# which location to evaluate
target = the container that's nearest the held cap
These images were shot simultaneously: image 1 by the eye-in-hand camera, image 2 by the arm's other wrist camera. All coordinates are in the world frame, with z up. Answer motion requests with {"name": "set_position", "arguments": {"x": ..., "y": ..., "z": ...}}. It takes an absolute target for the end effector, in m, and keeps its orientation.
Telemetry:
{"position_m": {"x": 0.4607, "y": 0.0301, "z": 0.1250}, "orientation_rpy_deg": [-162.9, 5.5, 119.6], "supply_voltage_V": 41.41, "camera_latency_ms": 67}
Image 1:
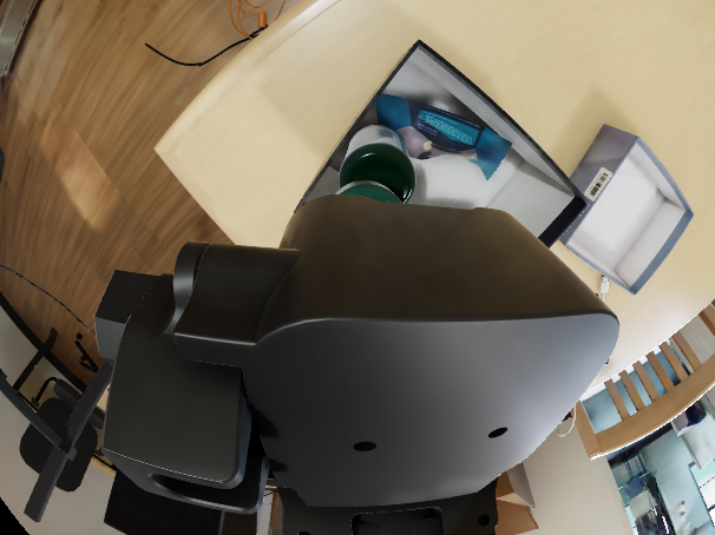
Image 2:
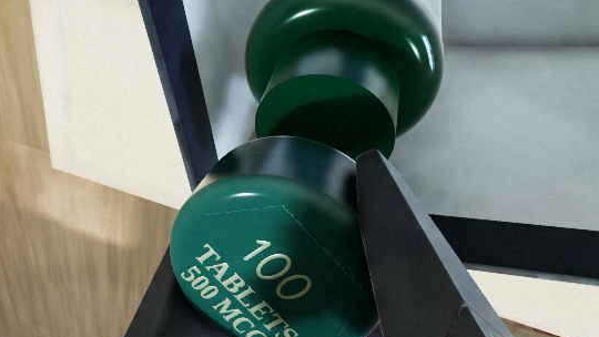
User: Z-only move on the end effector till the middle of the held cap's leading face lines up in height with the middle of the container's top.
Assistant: {"name": "set_position", "arguments": {"x": 0.4607, "y": 0.0301, "z": 0.1048}}
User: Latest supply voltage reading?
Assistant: 41.41 V
